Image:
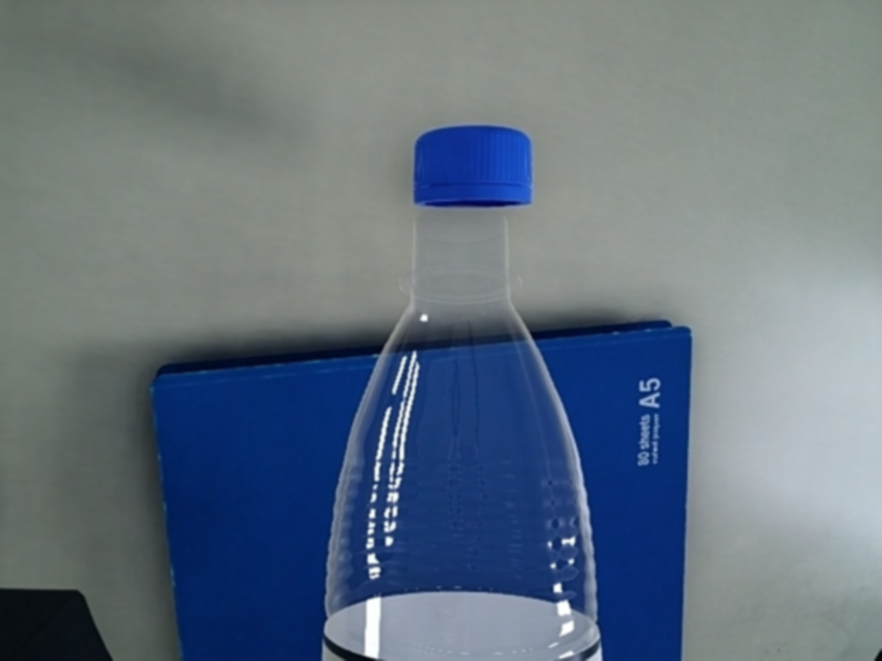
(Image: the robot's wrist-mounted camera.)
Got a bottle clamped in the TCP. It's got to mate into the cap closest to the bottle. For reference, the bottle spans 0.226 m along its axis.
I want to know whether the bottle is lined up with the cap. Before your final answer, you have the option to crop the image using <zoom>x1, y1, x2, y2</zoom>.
<zoom>260, 140, 710, 590</zoom>
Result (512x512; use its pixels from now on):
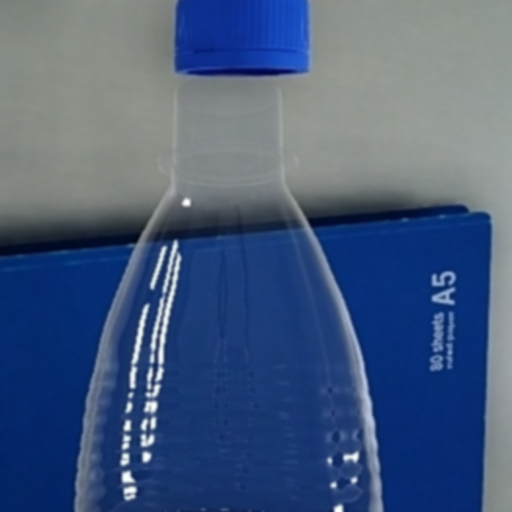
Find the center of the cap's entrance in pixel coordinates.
(241, 72)
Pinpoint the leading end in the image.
(227, 96)
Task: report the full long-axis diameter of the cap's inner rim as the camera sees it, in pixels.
112 px
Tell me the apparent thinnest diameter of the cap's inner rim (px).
8 px
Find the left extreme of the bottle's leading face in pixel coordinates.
(174, 97)
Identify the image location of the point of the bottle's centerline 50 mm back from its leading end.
(228, 310)
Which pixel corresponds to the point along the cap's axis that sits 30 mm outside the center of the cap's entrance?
(241, 199)
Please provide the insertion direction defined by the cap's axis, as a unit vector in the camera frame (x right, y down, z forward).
[-0.01, -0.99, -0.14]
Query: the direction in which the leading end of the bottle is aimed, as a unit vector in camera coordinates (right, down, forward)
[0.01, -0.98, 0.22]
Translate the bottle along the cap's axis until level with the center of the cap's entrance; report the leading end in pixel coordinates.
(227, 72)
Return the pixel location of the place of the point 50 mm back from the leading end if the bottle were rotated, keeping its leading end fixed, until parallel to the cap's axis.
(227, 302)
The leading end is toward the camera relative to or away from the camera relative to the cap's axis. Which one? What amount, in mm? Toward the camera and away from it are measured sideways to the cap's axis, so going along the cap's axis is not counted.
Unclear from this view: somewhere between 5.0 mm toward and 17.0 mm away. I'd look again from closer, or from another side.
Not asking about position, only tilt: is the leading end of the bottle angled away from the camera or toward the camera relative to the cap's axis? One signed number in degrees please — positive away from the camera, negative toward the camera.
+21
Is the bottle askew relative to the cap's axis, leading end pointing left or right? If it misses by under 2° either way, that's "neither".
neither
